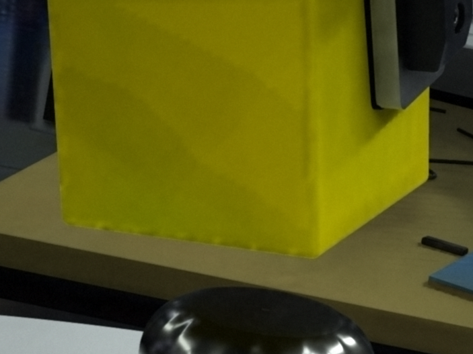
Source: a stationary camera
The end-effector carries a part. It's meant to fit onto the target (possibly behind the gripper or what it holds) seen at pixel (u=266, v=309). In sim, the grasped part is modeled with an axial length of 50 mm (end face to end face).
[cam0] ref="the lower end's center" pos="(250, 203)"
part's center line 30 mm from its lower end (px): (245, 37)
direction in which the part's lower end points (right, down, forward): [0.03, 0.93, 0.36]
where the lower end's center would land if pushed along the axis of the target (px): (237, 294)
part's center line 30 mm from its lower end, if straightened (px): (273, 37)

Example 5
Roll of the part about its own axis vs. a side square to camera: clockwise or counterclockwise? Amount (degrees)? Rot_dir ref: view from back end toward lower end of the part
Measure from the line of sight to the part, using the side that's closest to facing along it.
clockwise, 28 degrees

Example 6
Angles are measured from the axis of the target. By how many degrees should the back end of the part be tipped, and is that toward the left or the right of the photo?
9°, toward the right.

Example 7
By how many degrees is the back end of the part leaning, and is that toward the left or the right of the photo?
9°, toward the left.

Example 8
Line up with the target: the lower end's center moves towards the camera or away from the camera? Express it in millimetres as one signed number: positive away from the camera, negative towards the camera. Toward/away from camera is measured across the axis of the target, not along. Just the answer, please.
-7

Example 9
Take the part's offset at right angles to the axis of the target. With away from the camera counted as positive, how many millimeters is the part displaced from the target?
7 mm

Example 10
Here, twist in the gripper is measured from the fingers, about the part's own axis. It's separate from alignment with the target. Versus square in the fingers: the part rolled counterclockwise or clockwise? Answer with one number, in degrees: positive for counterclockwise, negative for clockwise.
0

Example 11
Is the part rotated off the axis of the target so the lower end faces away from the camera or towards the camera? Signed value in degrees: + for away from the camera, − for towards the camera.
+4

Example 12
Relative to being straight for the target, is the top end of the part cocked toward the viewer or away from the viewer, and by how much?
Toward the viewer, 4°

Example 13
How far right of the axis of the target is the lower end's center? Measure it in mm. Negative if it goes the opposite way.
-5
